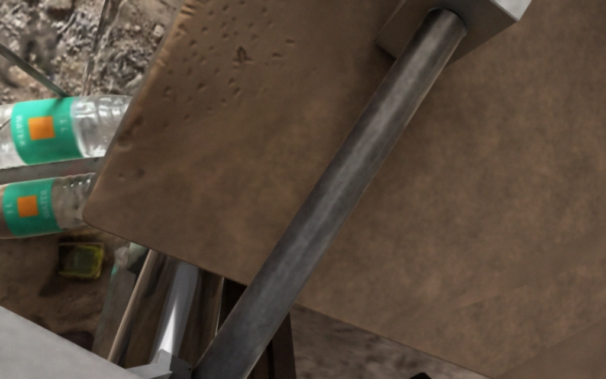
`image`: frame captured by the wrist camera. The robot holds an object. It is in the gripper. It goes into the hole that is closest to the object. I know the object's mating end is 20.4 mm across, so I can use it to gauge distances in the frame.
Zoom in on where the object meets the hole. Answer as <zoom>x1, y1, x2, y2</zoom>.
<zoom>370, 0, 530, 160</zoom>
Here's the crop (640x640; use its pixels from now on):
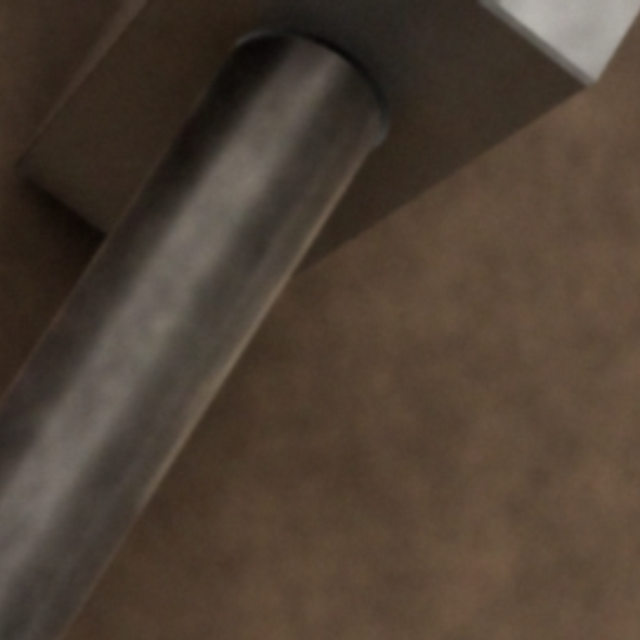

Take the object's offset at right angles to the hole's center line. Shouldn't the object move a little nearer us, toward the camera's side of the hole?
No

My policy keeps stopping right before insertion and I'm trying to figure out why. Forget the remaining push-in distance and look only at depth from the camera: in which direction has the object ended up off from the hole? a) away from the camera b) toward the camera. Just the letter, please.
b

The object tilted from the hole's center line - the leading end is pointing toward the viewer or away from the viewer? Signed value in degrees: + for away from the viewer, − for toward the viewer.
1
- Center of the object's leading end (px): (300, 98)
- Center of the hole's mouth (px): (305, 96)
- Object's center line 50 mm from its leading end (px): (80, 438)
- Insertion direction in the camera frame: [0.54, -0.84, 0.10]
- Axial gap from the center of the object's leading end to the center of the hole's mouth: 3.2 mm
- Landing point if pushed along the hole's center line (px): (314, 77)
